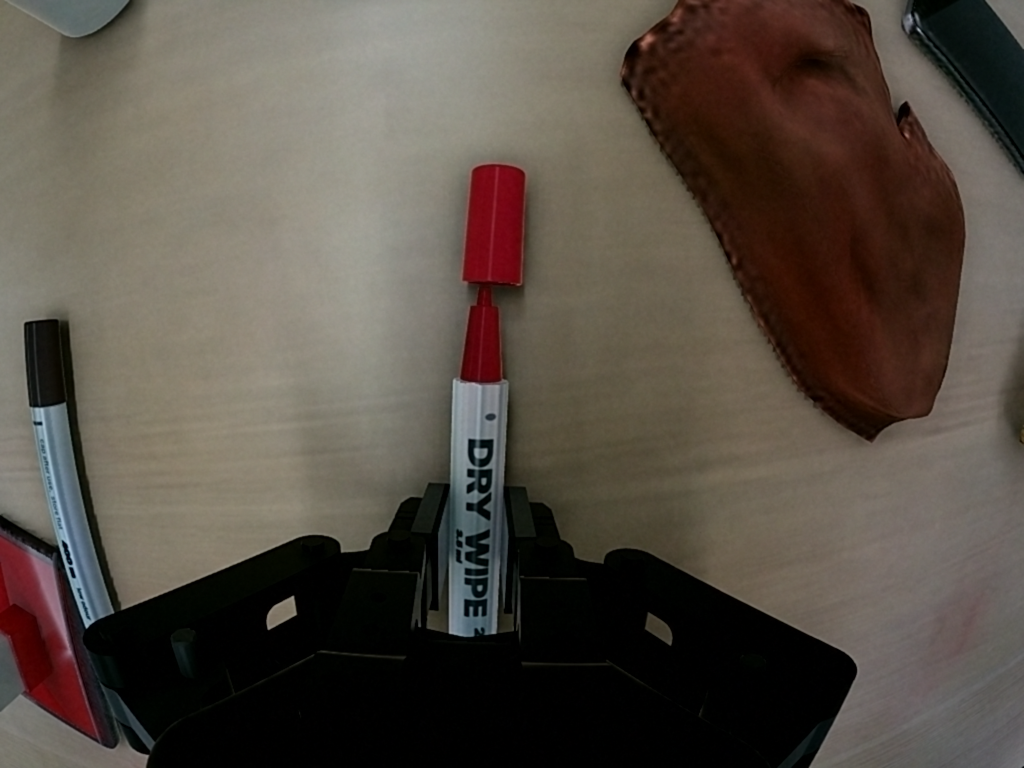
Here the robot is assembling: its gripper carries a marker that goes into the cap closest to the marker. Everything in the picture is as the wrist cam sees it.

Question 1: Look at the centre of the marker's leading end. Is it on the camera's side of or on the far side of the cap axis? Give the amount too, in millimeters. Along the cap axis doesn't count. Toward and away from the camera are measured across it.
Can't tell exactly from this view: somewhere between 7.0 mm to the camera's side and 17.0 mm to the far side. I'd look again from closer, or from another side.

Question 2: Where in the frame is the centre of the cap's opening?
(491, 283)

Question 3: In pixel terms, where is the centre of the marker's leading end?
(485, 287)

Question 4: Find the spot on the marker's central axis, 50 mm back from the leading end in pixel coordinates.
(477, 463)

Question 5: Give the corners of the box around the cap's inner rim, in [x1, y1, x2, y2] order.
[466, 281, 517, 285]

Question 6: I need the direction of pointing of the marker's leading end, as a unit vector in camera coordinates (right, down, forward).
[0.05, -0.99, -0.14]

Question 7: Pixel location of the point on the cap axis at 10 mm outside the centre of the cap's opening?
(489, 318)

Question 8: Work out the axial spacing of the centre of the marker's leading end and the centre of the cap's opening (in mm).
1.4 mm

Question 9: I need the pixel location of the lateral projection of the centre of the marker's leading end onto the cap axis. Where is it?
(491, 288)

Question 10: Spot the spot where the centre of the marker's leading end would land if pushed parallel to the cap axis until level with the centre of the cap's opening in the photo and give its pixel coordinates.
(485, 282)
